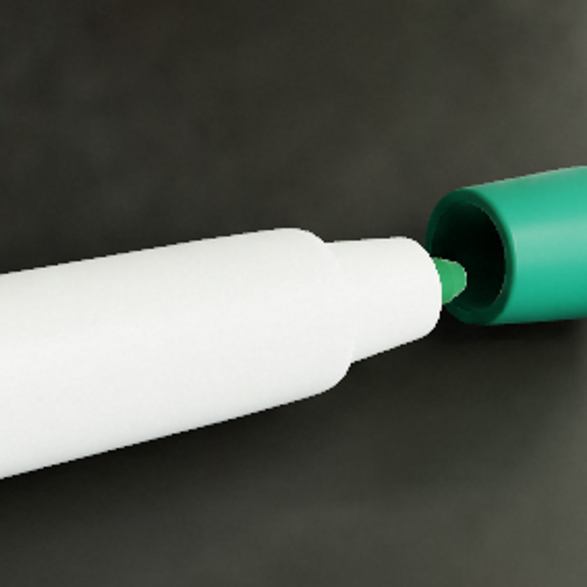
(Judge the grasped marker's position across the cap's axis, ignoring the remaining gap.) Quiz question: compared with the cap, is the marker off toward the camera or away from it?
Toward it
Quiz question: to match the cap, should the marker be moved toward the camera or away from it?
Away from it
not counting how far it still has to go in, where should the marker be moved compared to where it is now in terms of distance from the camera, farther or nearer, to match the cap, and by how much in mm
farther, 3 mm
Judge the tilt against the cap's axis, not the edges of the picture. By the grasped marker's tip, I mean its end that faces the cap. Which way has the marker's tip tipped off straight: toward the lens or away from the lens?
Away from the lens, by 4.2°.
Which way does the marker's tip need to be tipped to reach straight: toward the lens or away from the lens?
Toward the lens, by 4.2°.
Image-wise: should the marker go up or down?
Up
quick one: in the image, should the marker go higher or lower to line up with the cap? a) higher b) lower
a
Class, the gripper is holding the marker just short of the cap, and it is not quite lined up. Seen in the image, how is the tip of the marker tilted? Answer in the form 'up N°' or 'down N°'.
up 3.4°
